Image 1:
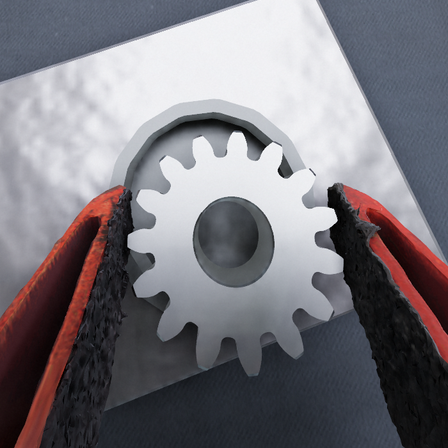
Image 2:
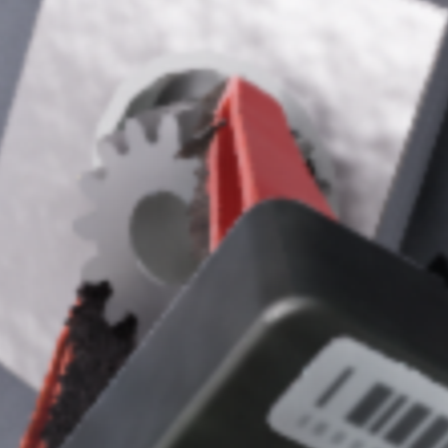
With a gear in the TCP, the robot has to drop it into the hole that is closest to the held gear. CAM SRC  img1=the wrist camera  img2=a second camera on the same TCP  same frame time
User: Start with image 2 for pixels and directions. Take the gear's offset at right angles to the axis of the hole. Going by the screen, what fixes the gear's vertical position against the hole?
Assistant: Bring it higher
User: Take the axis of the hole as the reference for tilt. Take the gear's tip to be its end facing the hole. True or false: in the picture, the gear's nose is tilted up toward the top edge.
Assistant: False
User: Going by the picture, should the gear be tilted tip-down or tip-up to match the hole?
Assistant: tip-up
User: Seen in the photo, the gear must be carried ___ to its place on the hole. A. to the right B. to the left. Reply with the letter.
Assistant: B
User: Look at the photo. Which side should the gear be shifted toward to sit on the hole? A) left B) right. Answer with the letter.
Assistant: A
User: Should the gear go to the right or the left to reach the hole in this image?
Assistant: The left
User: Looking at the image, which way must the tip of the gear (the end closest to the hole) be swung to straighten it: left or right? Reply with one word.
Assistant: left
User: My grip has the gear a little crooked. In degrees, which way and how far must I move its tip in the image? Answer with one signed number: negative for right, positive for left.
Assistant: 5.5°
